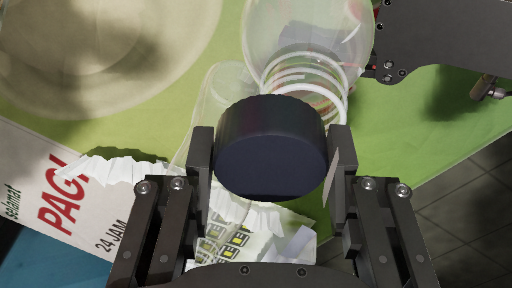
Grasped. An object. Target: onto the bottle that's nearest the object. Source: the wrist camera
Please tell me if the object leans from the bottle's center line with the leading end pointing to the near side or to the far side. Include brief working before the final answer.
Leading end at x=270, y=133
10 mm back along its center line: x=270, y=154
If it were straight, that would be at x=267, y=152
The difference has a component of 1.9 px to the far side
At about 2.0 px/mm, that's 1.9 / 2.0 = 1.0 mm
Its rear end leans asin(1.0 / 10) = 6° that way, so its leading end points to the near side
=> near side
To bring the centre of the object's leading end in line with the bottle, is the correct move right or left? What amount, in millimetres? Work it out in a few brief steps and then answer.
Leading end at x=270, y=133, bottle at x=301, y=121
Gap along the axis ≈ 7.5 mm
Pushed straight on, it lands at x=272, y=120
Its miss has a component of 29.5 px left
Scale that way ≈ 2.62 px/mm
Offset = 29.5 / 2.62 = 11.3 mm
=> right, 11.3 mm
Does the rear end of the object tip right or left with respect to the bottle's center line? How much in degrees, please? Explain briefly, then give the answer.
Leading end at x=270, y=133
10 mm back along its center line: x=270, y=154
If it were straight, that would be at x=267, y=152
The difference has a component of 2.6 px right
At about 2.81 px/mm, that's 2.6 / 2.81 = 0.9 mm
Its rear end leans asin(0.9 / 10) = 5° that way, so its leading end points left
=> right, 5°
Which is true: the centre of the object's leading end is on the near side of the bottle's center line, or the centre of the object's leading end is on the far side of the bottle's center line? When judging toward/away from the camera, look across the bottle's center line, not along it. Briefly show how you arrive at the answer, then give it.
Leading end at x=270, y=133, bottle at x=301, y=121
Gap along the axis ≈ 7.5 mm
Pushed straight on, it lands at x=272, y=120
Its miss has a component of 1.6 px to the far side
Scale that way ≈ 1.99 px/mm
Offset = 1.6 / 1.99 = 0.8 mm
=> far side
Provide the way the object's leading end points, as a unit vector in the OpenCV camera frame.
[0.02, -0.76, 0.65]
